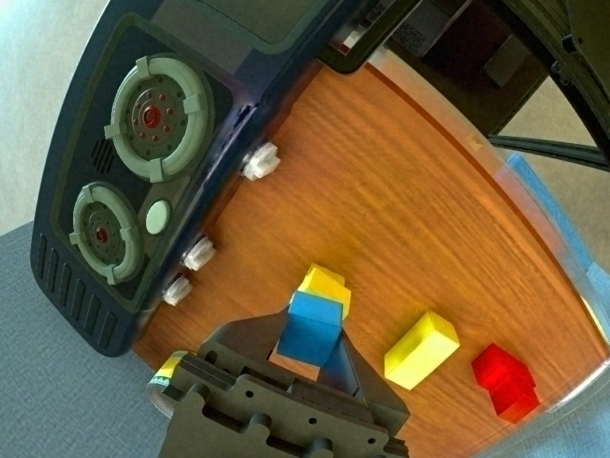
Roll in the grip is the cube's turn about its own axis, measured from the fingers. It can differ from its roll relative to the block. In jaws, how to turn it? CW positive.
+10°

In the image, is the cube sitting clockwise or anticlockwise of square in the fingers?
anticlockwise

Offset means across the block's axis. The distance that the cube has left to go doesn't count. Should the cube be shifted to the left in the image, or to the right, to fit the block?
It should be shifted to the right.

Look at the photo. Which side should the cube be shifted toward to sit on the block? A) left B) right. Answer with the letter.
B

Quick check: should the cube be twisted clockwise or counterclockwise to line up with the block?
clockwise

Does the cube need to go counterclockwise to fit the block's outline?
No

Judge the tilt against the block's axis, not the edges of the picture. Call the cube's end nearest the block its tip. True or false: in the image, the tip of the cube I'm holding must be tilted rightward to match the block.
True

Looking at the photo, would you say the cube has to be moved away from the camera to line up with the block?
Yes

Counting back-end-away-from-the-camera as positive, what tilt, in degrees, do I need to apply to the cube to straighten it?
6 degrees
